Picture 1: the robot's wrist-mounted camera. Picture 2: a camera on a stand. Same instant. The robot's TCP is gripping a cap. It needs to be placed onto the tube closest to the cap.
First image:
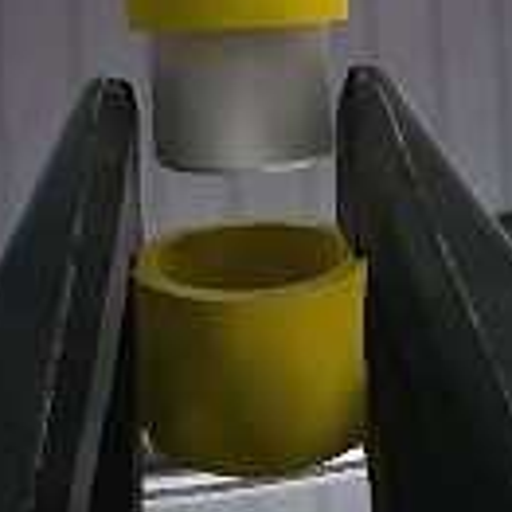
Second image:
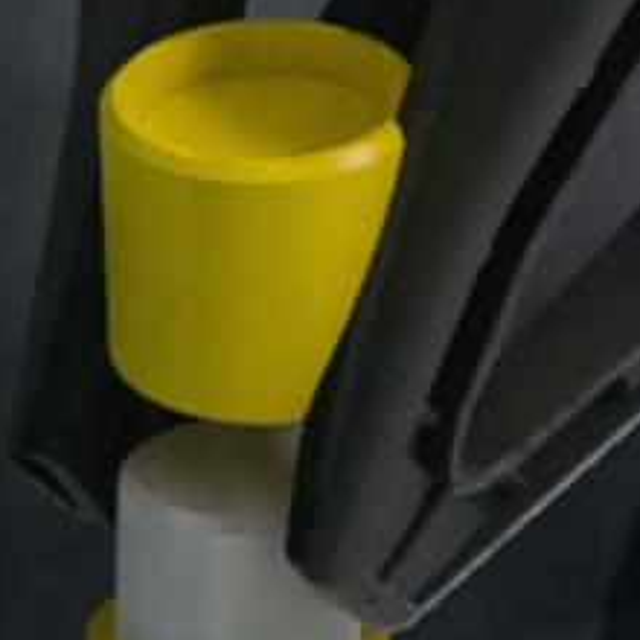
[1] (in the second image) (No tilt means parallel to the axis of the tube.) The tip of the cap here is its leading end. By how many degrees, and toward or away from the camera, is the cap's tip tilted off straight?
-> 5 degrees, away from the camera.

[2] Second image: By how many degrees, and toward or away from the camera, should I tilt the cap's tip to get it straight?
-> 5 degrees, toward the camera.

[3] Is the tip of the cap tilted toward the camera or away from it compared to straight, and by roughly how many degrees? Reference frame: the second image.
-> Away from the camera, 5°

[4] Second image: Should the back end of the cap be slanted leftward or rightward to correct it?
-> It should be slanted rightward.

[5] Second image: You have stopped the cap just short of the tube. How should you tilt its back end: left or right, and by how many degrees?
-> Right, 3°

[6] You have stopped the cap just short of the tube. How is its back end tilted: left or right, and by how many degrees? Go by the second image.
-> Left, 3°

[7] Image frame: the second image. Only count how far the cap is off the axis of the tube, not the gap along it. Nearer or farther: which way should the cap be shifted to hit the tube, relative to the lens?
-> Nearer

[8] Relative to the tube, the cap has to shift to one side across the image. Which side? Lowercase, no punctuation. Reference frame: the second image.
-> left

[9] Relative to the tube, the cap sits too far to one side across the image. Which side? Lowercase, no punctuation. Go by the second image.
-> right

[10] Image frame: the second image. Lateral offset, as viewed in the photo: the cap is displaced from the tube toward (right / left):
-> Right
